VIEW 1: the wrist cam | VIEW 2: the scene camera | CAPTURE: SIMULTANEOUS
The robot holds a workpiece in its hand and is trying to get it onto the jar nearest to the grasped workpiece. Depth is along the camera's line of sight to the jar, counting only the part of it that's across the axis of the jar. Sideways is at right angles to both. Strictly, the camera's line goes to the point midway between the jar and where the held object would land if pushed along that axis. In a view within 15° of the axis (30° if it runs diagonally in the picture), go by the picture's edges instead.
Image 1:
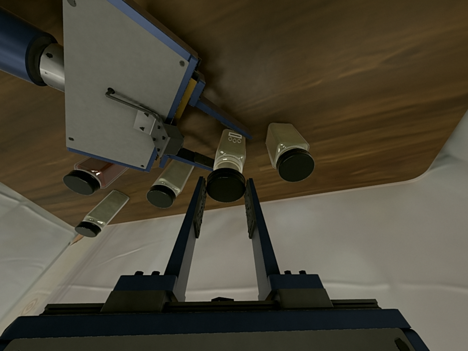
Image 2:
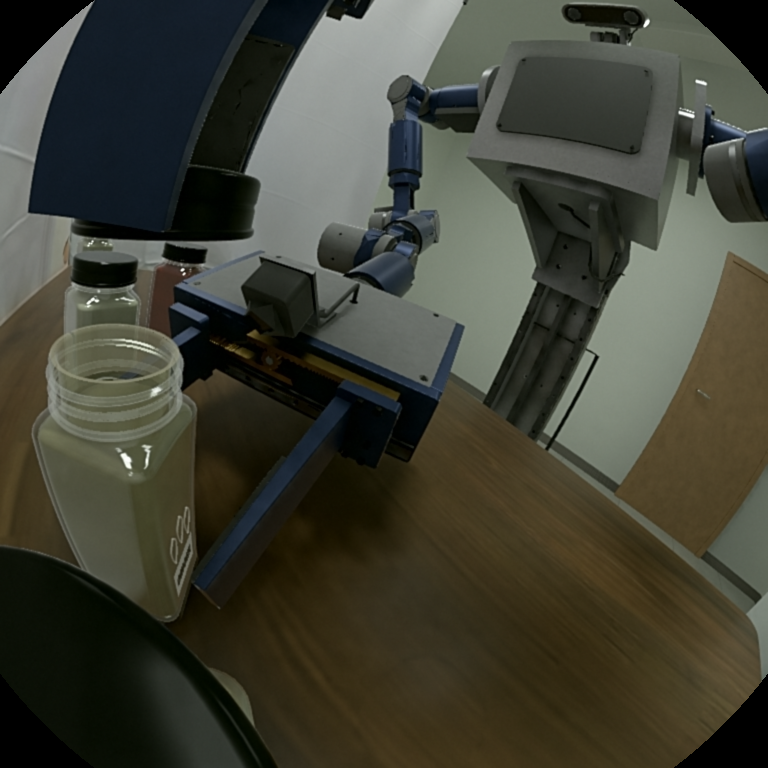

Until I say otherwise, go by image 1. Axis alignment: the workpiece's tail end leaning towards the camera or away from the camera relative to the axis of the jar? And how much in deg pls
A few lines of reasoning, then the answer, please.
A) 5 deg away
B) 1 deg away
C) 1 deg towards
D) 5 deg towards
If it were straight, the workpiece would be seen about 40° from end-on
It's seen about 45° from end-on
Its tail end leans 45 - 40 = 5° away from the camera, so its leading end points towards the camera
=> A
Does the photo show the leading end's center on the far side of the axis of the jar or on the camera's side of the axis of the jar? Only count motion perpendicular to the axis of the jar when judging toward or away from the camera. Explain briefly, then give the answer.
Image 1: leading end at [226, 182], jar at [227, 172]
Image 2: leading end at [162, 228], jar at [114, 348]
Let g be the gap along the axis, d the offset away from image 1's camera, and s the offset to the right in image 1
s ≈ 0.2 mm
In image 1 it looks 10.5 mm out along the axis: 0.59 g + 0.81 d = 10.5
In image 2 it looks 25.6 mm out along the axis: 0.92 g + 0.21 d - 0.34 s = 25.6
Solving: g = 29.9 mm, d = -8.8 mm
=> camera's side
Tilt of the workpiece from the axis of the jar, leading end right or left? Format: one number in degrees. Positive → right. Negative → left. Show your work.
Leading end at [226, 182]
10 mm back along its center line: [225, 189]
If it were straight, that would be at [225, 188]
The difference has a component of 0.7 px right
At about 0.98 px/mm, that's 0.7 / 0.98 = 0.7 mm
Its tail end leans asin(0.7 / 10) = 4° that way, so its leading end points left
=> -4
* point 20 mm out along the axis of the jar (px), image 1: [225, 182]
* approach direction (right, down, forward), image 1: [0.06, -0.60, 0.80]
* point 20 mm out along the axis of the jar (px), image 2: [121, 266]
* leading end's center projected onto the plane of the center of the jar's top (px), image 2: [144, 356]
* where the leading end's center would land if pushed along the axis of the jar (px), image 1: [228, 166]
